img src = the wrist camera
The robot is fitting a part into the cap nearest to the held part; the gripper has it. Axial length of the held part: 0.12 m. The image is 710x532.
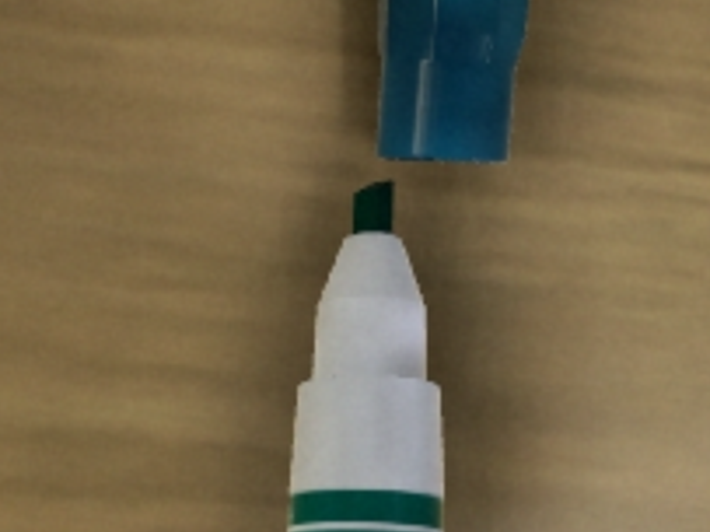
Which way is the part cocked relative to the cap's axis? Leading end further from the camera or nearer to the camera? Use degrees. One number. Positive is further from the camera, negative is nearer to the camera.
18.4
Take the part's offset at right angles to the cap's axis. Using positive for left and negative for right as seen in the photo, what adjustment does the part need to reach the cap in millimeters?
-7.0 mm
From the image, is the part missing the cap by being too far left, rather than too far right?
Yes
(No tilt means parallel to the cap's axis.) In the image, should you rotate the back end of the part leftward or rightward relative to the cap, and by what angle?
Leftward, 2.5°
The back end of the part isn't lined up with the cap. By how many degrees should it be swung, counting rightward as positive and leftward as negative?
-2.5°
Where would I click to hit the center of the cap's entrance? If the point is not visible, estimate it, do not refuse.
x=441, y=160
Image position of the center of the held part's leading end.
x=377, y=177
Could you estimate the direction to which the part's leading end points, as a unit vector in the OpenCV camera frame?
[0.04, -0.99, 0.10]
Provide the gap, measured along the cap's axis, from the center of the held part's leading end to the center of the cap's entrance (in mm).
2.1
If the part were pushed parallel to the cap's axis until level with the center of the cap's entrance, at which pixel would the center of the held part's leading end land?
x=378, y=158
